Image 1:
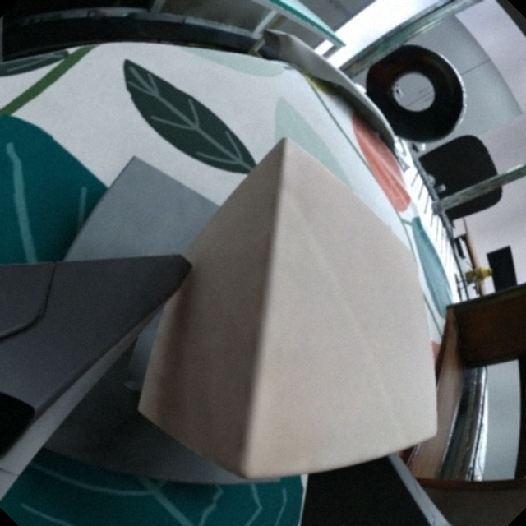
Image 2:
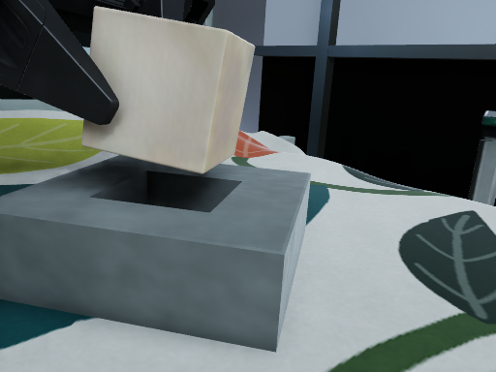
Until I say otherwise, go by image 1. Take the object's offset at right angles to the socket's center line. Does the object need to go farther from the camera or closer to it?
Closer to the camera, by 0.8 mm.
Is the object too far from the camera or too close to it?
Too far from the camera, by 0.8 mm.
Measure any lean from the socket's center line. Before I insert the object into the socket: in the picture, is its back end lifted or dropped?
Lifted
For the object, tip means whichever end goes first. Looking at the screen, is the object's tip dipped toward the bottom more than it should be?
Yes
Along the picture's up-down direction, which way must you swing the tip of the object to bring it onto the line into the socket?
Upward
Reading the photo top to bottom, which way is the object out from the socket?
Toward the bottom
